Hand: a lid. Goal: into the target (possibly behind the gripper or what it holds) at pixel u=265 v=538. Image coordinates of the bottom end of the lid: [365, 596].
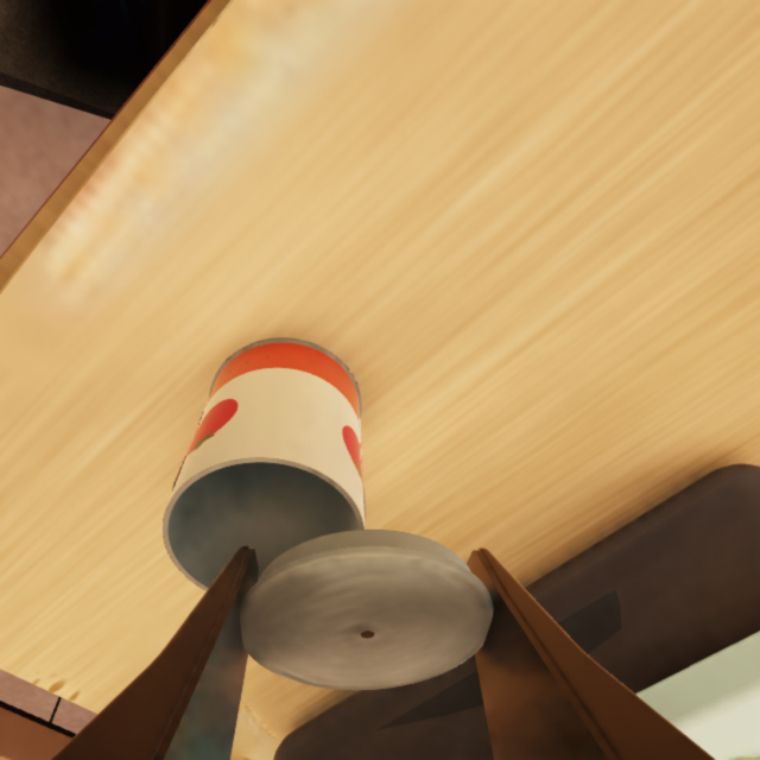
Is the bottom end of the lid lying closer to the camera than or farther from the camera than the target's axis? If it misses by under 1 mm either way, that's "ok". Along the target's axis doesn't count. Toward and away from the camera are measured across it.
closer
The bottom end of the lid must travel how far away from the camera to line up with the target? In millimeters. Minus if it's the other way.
6.2
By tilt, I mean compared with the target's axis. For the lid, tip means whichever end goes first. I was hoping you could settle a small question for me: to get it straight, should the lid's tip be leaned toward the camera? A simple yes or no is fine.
No
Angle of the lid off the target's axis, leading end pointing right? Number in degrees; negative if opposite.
0
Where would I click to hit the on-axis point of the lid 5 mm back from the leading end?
[366, 621]
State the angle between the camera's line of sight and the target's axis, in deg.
45
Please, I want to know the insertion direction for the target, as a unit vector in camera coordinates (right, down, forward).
[-0.06, -0.49, 0.87]
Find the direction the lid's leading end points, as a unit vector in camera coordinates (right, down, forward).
[-0.05, -0.62, 0.79]
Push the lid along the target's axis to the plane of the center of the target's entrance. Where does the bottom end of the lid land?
[362, 520]
